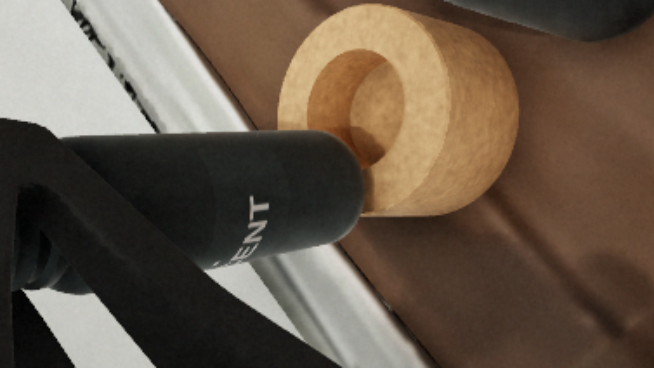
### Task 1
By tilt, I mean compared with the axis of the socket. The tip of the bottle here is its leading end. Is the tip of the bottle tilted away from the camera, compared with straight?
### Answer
Yes
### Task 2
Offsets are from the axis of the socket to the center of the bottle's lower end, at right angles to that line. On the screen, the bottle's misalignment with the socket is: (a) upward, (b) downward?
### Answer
(b) downward
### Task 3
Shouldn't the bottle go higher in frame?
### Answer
Yes
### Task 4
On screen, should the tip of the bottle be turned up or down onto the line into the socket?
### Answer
down
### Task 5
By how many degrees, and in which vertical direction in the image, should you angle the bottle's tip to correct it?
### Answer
5° down
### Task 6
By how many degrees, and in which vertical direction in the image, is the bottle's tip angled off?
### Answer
5° up
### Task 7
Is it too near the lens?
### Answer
No
